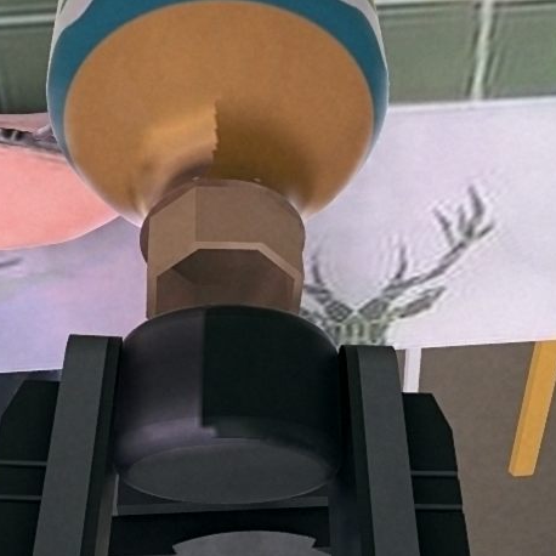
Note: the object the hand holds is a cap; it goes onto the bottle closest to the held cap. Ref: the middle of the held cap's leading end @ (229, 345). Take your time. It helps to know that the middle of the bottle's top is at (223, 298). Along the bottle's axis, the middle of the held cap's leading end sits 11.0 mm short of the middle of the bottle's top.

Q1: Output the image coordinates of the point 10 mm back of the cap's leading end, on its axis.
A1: (227, 416)
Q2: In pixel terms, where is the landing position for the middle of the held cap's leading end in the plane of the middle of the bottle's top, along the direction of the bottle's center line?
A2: (227, 285)
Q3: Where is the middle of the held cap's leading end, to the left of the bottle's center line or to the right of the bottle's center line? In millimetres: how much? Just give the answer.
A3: 0.6 mm right
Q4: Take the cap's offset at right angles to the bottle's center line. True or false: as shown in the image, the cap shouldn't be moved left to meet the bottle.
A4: False
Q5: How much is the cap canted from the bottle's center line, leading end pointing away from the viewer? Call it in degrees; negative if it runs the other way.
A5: -15.4
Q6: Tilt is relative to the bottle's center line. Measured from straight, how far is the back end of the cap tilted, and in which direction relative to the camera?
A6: 15.4°, away from the camera
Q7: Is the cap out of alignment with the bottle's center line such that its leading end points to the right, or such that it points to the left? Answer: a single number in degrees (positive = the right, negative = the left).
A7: 2.3
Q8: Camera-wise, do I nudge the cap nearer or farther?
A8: farther
